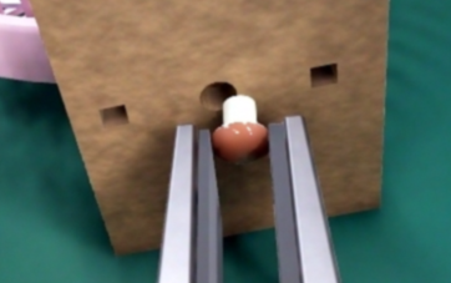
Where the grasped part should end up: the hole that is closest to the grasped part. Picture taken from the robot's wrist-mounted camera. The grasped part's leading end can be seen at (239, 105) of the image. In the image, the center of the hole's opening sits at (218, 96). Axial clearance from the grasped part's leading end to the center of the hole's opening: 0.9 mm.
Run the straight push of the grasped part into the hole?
No. Tilt the grasped part's tail end 9° to the right and 7° nearer to the camera, pivoting on its leading end. Shift the grasped part 3.7 mm to the left and 3.2 mm nearer to the camera. Then guide it straight in.

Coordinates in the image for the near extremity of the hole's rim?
(214, 82)

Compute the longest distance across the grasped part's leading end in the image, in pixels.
33

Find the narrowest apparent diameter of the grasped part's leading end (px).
20

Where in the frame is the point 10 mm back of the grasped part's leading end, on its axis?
(241, 144)

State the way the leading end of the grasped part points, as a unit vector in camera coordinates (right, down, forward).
[0.03, -0.80, 0.59]

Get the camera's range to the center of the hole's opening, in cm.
16.8 cm

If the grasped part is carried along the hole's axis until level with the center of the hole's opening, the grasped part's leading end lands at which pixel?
(238, 103)
